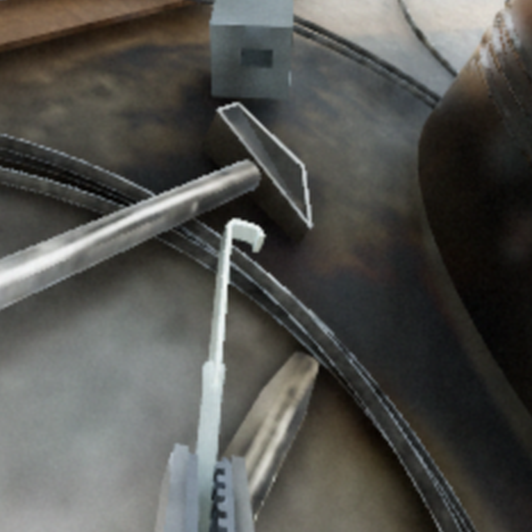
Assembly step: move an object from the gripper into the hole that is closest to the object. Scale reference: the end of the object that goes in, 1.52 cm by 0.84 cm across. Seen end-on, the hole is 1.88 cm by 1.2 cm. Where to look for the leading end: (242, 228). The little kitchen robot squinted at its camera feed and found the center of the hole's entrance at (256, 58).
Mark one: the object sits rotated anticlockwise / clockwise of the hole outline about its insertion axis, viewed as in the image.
clockwise
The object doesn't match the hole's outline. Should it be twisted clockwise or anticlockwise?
anticlockwise
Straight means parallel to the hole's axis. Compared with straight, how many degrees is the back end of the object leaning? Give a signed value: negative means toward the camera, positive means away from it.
-4°
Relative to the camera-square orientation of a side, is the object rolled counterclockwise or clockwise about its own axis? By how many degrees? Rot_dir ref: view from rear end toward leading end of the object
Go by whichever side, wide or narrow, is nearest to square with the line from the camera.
16° clockwise
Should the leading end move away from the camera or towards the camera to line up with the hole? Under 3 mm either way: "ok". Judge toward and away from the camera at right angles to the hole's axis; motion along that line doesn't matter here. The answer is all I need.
ok
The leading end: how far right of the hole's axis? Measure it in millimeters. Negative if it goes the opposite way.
0.5
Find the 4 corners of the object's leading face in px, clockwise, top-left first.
(231, 216), (261, 225), (254, 240), (224, 232)
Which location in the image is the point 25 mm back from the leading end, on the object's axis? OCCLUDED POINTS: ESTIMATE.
(240, 277)
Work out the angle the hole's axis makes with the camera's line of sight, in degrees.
30
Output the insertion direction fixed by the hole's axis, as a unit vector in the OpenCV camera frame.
[0.06, -0.57, 0.82]
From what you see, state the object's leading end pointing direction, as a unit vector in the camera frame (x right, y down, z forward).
[0.03, -0.51, 0.86]
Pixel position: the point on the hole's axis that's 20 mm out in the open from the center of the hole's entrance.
(254, 76)
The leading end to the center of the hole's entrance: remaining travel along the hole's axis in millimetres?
Unclear at this size: roughly 109 to 145 mm. A closer look would settle it.
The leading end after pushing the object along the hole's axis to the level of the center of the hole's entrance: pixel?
(257, 55)
